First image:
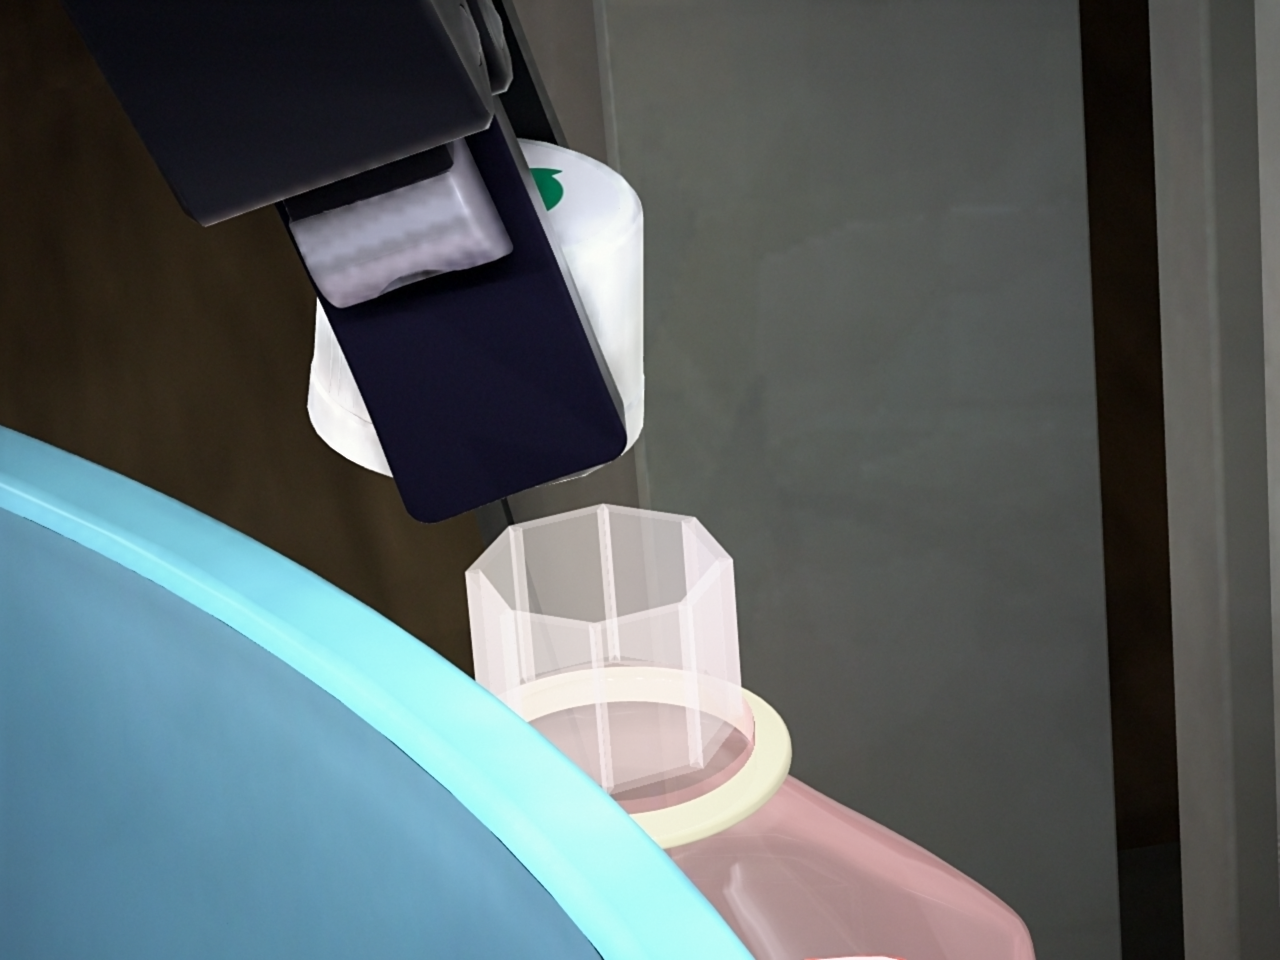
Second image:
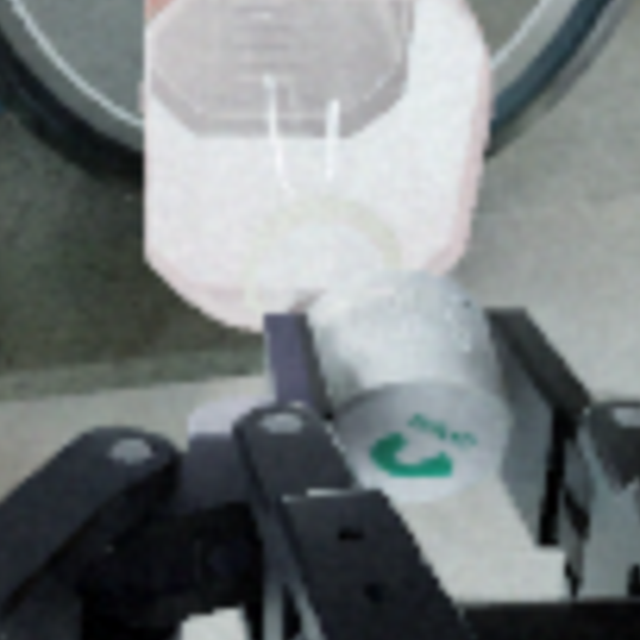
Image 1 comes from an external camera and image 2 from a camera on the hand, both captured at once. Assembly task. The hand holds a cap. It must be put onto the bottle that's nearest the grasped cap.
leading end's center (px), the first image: (475, 419)
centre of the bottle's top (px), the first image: (598, 564)
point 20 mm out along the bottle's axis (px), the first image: (582, 376)
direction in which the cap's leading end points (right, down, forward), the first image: [-0.04, 0.89, 0.45]
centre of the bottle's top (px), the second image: (334, 337)
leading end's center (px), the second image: (387, 337)
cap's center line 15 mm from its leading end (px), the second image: (401, 405)
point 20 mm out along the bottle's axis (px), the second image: (346, 413)
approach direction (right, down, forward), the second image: [0.00, -0.58, 0.81]
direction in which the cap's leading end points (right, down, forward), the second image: [0.00, -0.67, 0.74]
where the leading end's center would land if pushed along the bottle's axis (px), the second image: (377, 290)
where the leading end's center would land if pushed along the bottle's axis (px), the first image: (487, 540)

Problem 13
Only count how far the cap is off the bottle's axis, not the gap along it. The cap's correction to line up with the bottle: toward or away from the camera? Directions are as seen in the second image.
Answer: Away

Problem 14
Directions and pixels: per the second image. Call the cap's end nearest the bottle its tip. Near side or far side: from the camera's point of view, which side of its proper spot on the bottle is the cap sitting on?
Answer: Near side

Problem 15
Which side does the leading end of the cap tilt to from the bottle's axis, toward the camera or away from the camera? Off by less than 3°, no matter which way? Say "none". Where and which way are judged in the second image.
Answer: toward

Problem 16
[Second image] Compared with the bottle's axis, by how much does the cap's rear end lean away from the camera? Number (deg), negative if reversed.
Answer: 6

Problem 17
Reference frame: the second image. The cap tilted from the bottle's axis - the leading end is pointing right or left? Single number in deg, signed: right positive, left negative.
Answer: 1

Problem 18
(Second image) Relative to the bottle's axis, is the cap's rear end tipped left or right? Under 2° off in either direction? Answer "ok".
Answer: ok
